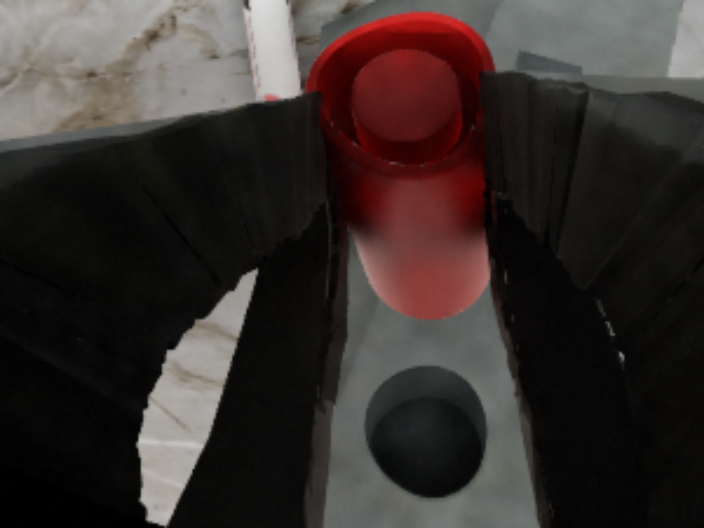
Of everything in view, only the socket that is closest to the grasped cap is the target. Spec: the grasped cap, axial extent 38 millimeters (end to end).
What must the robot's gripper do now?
Tilt the grasped cap's back end 3 deg right and 5 deg away from the camera, pivoting on its leading end. Then guide it straight in.
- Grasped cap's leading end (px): [428, 254]
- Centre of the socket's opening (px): [426, 427]
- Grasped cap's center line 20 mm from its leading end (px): [416, 178]
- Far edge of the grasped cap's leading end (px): [427, 193]
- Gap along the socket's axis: 64 mm
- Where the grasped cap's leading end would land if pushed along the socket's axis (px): [427, 430]
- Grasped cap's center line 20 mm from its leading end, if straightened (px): [428, 163]
